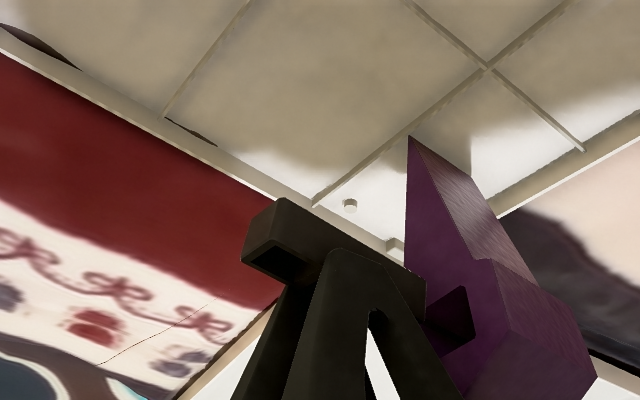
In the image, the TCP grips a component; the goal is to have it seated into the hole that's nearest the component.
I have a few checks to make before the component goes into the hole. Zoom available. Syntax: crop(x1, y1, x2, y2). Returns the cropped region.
crop(180, 20, 560, 400)
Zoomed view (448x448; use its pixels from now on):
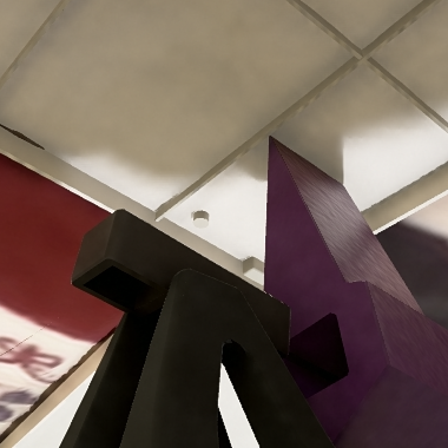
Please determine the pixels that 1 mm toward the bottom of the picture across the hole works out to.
4.8
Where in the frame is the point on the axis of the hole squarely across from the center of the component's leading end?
x=277, y=344
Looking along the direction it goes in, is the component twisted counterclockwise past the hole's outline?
No.
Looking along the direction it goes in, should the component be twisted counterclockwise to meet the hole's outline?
Yes.
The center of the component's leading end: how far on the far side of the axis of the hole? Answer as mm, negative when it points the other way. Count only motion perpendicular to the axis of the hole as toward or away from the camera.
3.4
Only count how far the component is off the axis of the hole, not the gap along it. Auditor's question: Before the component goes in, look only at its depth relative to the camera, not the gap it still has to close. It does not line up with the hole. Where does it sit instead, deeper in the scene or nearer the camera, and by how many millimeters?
Deeper in the scene, 3.4 mm
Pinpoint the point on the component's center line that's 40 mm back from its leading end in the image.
x=111, y=253
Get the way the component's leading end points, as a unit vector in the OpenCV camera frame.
[0.78, 0.48, 0.40]
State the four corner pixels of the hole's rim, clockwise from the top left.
x=274, y=349, x=335, y=309, x=349, y=374, x=283, y=412
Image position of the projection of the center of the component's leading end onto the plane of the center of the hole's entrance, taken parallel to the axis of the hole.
x=299, y=355
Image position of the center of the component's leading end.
x=268, y=340
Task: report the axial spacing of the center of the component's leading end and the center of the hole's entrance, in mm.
9.1 mm
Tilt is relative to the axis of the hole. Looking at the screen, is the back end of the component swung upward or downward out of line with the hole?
upward
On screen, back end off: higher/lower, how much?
Higher, 2°
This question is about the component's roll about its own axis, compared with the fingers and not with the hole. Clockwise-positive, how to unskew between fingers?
-8°
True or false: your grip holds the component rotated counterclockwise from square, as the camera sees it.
False
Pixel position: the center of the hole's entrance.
x=309, y=360
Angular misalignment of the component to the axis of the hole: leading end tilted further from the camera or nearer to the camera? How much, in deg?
0 deg
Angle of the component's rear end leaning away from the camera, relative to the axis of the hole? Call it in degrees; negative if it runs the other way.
0
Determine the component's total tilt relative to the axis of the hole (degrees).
2 deg
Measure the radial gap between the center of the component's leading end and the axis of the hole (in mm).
3.4 mm
